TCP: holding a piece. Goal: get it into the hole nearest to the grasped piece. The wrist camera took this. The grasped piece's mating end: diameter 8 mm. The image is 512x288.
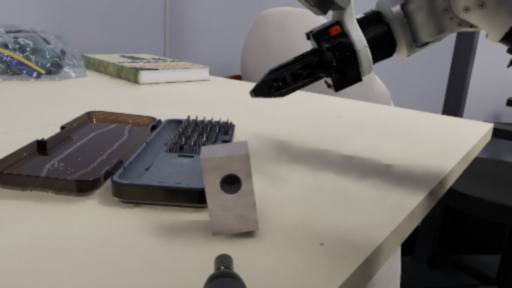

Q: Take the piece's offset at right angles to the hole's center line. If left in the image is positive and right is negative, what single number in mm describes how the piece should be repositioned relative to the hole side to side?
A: -3.5 mm
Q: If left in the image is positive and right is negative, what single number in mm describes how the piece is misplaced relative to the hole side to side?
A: +3.5 mm
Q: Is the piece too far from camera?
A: No
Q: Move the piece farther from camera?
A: Yes
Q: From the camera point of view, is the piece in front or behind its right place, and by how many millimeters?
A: In front, 8.3 mm
